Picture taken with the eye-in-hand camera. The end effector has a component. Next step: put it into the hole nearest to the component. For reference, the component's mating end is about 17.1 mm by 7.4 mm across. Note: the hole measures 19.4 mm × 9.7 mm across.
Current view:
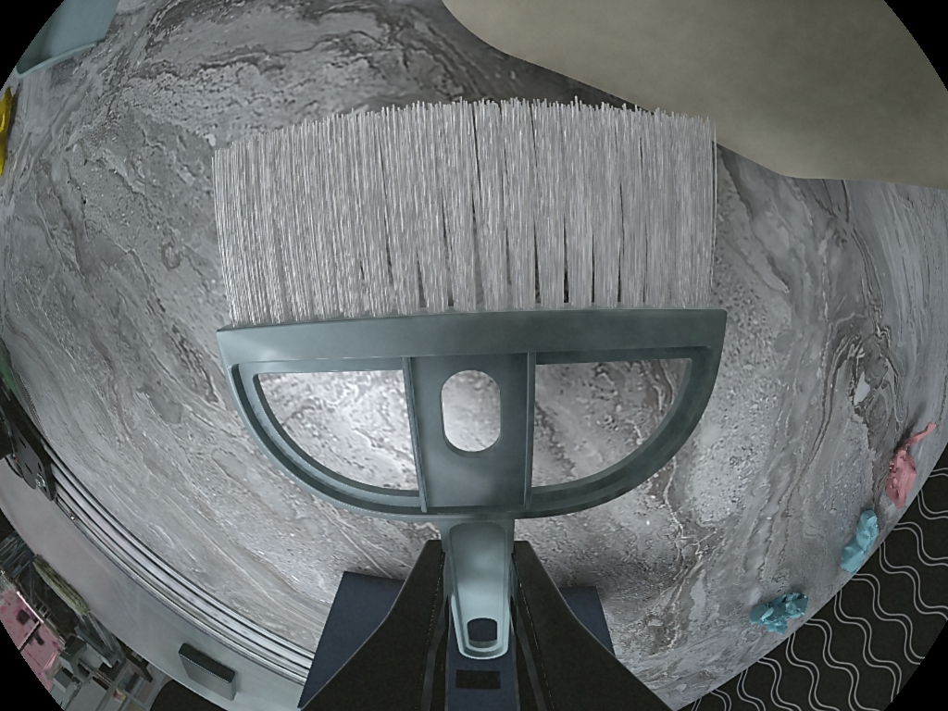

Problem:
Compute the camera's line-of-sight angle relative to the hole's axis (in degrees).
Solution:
23°
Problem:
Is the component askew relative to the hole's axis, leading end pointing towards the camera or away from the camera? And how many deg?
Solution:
Away, 3°
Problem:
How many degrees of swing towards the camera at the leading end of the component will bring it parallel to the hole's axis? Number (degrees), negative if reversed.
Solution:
3
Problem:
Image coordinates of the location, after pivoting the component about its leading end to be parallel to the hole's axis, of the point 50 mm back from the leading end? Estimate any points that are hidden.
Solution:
x=500, y=573
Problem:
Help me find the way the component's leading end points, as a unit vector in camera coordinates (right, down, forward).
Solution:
[0.05, 0.94, 0.33]
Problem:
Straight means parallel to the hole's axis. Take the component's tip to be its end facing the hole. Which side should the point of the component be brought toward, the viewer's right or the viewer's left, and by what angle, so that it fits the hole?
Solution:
The viewer's left, 7°
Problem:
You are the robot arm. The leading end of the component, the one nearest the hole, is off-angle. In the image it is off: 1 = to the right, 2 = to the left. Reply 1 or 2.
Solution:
1
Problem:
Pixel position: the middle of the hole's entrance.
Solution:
x=478, y=679
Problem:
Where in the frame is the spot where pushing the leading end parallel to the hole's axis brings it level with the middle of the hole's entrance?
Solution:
x=476, y=683
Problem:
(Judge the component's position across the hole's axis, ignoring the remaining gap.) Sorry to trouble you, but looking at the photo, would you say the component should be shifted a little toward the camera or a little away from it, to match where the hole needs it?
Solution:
away
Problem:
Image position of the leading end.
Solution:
x=484, y=651
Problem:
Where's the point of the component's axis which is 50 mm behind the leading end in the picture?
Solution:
x=477, y=577
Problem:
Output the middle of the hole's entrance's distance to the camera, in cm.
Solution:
18.4 cm
